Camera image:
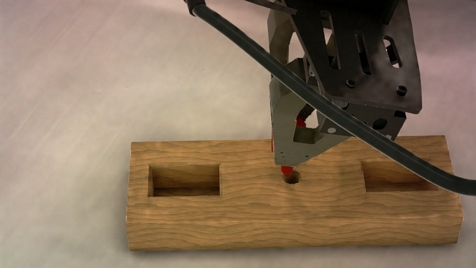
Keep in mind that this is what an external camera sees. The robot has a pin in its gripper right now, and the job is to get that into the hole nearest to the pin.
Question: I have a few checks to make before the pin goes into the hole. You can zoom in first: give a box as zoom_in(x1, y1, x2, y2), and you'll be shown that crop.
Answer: zoom_in(240, 130, 340, 230)
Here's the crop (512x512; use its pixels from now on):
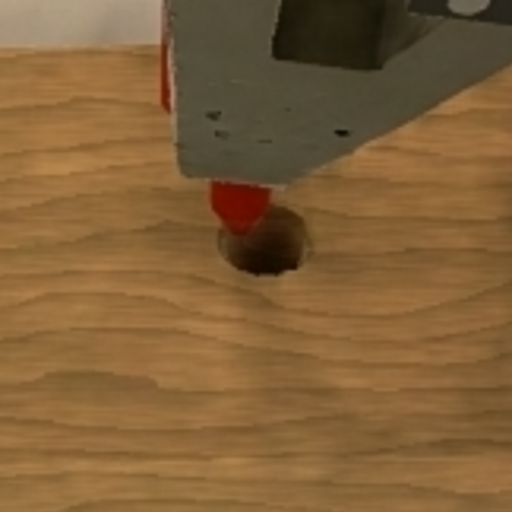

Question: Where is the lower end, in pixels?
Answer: (238, 226)

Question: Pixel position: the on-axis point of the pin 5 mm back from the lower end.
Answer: (240, 198)

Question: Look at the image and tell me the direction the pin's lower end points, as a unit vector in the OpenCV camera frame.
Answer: [0.01, 0.65, 0.76]

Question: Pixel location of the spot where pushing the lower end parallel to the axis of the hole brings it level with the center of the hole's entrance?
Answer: (238, 240)

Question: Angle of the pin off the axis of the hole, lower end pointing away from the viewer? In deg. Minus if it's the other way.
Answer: 3

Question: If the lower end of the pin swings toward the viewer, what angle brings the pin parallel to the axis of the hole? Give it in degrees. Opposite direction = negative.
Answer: 3

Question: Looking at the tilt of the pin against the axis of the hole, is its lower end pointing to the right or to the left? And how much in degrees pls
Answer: 0°

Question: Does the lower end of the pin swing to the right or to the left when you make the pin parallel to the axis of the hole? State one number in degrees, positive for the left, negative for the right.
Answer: 0
